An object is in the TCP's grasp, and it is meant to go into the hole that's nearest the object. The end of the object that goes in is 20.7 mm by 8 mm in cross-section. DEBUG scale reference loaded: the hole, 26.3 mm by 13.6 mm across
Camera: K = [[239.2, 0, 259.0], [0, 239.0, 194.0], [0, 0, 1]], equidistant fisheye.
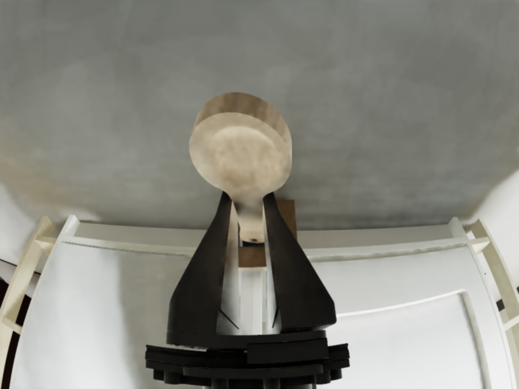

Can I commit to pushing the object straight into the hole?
Not yet. Turn the object 6° counterclockwise, as seen from its tail end. Then push it straight in.
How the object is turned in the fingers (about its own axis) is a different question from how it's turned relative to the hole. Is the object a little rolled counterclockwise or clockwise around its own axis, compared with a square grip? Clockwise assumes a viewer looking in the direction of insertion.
Clockwise
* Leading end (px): (254, 238)
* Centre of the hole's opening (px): (255, 238)
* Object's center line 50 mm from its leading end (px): (251, 219)
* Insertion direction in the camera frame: [0.01, 0.40, 0.92]
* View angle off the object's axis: 14°
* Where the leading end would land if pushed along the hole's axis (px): (254, 239)
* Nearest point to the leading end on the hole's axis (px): (255, 237)
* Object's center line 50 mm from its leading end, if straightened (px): (252, 220)
